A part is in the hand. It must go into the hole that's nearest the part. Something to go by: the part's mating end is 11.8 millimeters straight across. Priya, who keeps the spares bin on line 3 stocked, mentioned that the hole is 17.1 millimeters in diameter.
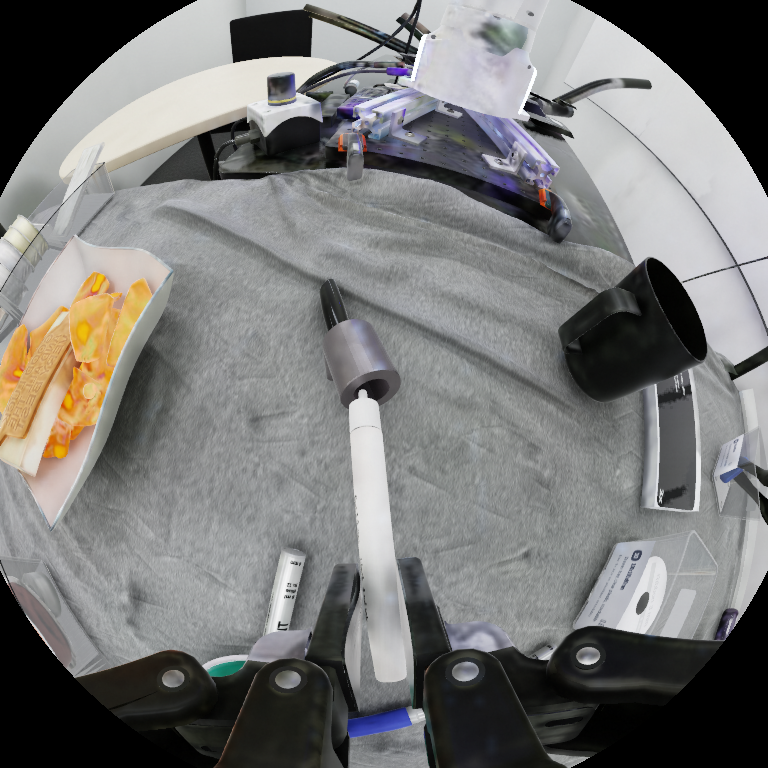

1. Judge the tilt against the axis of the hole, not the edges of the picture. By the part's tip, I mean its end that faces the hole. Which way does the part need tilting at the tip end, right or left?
Left
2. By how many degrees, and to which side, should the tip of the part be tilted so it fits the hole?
14° to the left
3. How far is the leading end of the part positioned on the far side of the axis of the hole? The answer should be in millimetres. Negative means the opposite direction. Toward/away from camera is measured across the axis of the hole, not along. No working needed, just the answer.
-6
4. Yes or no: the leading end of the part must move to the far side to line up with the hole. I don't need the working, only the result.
Yes
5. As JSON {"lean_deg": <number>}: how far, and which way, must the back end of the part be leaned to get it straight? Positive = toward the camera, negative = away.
{"lean_deg": -7}
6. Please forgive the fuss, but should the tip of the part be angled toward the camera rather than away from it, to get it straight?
Yes
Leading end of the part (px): x=362, y=390
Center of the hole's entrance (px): x=371, y=391
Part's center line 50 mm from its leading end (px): x=372, y=507
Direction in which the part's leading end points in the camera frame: [-0.10, -0.76, 0.65]
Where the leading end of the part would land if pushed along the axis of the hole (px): x=361, y=387
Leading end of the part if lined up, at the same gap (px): x=372, y=394
